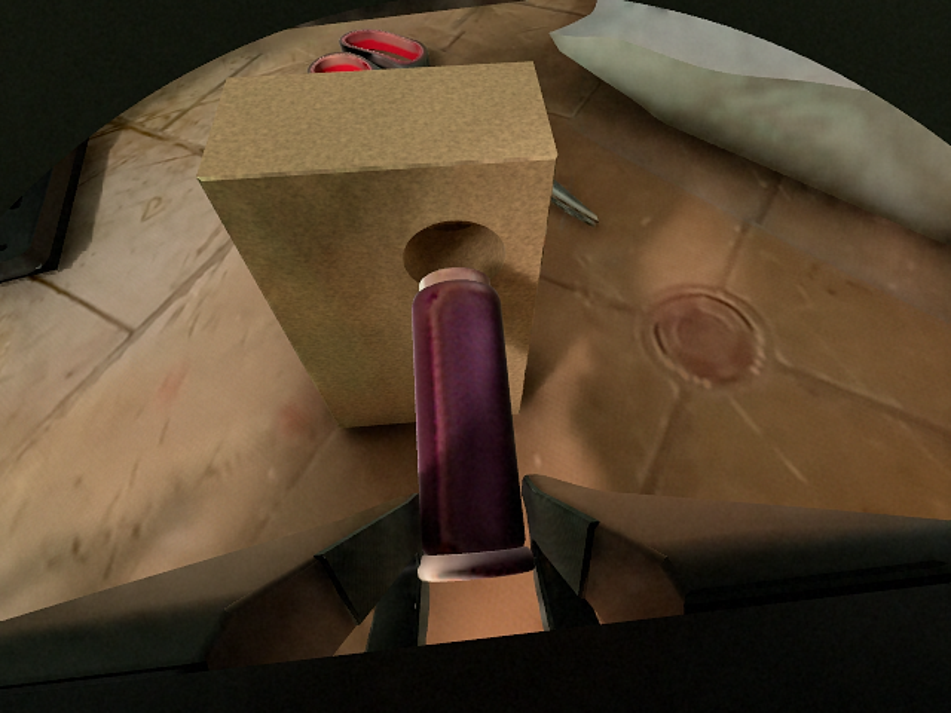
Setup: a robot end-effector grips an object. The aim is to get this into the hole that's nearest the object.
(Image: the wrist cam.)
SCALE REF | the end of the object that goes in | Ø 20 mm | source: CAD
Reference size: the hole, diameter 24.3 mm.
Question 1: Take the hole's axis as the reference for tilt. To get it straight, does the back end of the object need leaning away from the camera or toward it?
Toward the camera

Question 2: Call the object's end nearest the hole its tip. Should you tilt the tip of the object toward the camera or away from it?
away

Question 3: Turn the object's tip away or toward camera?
away
